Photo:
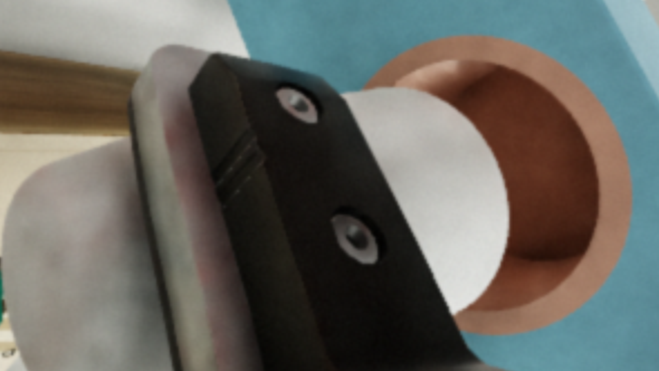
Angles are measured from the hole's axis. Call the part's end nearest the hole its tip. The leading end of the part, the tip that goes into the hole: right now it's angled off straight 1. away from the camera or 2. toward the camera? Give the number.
2

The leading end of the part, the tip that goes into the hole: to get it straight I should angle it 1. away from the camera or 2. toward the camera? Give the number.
1

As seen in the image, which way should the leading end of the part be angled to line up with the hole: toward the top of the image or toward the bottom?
top

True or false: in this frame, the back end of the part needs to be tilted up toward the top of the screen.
False

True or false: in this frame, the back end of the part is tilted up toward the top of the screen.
True

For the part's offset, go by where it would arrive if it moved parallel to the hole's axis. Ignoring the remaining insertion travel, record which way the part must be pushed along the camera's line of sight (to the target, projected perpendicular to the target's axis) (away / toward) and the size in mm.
Toward, 10.3 mm

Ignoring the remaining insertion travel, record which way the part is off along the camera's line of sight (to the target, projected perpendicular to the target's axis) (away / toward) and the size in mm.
Away, 10.3 mm
